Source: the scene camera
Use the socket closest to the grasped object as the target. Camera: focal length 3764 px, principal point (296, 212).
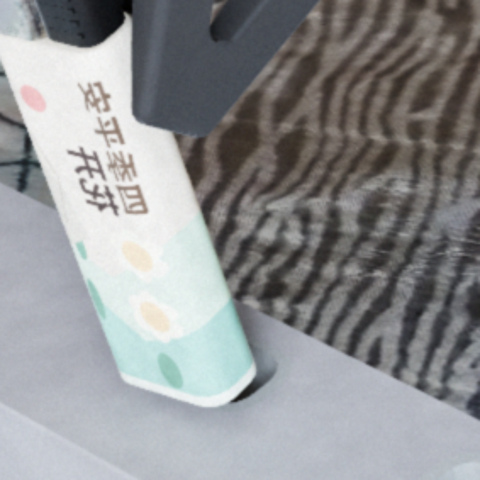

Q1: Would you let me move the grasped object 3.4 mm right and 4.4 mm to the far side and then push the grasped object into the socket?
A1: No. Tilt the grasped object's rear end 3° right and 2° to the near side, pivoting on its leading end. Twist it 7° clockwise, as seen from its rear end. Then make that move, and guide it straight in.
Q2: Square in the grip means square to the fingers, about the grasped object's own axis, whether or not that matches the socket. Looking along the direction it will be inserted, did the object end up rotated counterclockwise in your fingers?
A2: Yes
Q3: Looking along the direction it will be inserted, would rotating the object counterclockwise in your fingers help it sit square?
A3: No
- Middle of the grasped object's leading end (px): (189, 374)
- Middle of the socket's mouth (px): (208, 360)
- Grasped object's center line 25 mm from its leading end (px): (143, 249)
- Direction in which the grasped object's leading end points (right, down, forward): [0.26, 0.78, 0.56]
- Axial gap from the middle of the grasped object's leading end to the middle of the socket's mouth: 1.8 mm
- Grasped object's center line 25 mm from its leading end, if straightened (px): (152, 250)
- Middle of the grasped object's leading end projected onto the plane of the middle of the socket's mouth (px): (192, 383)
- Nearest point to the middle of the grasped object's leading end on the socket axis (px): (205, 351)
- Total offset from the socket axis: 5.6 mm
